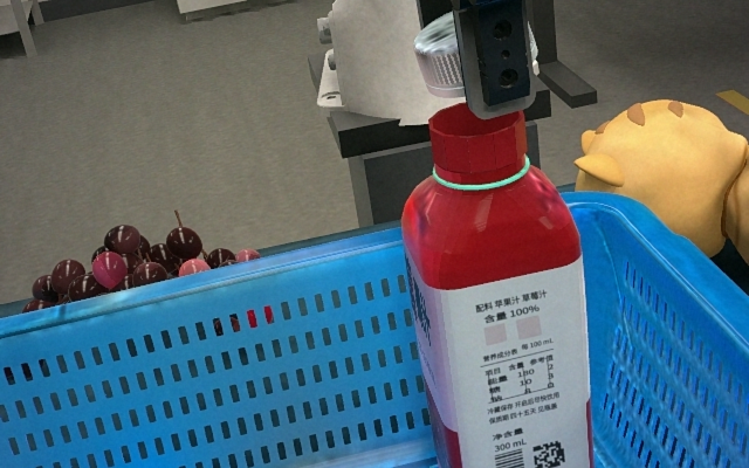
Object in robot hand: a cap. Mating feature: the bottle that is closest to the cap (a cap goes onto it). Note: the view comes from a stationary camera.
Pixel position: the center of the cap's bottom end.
(481, 67)
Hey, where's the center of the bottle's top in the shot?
(475, 118)
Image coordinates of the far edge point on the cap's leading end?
(478, 46)
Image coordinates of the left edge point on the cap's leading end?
(427, 86)
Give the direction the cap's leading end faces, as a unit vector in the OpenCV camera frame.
[0.36, 0.80, 0.48]
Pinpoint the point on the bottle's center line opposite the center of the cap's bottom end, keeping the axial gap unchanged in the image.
(470, 70)
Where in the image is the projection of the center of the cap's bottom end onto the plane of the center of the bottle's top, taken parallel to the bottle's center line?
(486, 115)
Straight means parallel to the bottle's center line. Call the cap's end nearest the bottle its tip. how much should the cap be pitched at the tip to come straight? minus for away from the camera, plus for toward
+4°
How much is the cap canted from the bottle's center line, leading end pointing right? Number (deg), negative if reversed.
13
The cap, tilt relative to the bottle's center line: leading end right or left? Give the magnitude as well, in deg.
13° right
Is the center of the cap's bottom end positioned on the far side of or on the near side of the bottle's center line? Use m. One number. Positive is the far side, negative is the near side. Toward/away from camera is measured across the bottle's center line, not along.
0.0013
